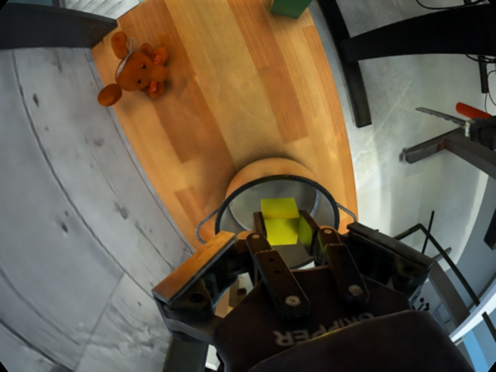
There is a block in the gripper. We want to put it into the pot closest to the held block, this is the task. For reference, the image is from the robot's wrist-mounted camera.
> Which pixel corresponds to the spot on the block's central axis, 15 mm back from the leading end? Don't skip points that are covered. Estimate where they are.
(278, 221)
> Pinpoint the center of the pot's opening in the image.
(278, 233)
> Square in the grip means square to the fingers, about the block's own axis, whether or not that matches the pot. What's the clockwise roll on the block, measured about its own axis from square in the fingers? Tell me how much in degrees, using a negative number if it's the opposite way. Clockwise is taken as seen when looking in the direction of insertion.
-1.3
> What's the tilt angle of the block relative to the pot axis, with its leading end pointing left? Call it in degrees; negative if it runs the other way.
-0.4
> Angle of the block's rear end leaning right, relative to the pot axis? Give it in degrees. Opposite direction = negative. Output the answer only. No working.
-0.4
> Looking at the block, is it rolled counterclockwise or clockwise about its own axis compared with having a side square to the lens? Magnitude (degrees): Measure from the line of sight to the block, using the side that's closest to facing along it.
9.8° clockwise
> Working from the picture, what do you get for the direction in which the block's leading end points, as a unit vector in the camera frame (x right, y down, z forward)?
[0.02, -0.48, 0.88]
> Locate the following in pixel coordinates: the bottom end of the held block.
(277, 211)
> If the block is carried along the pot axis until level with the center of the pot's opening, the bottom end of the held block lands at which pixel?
(276, 209)
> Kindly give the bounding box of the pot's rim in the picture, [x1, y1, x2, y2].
[219, 180, 335, 270]
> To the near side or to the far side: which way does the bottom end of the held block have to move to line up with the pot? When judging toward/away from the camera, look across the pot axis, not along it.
Far side
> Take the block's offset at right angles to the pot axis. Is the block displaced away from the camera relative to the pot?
No
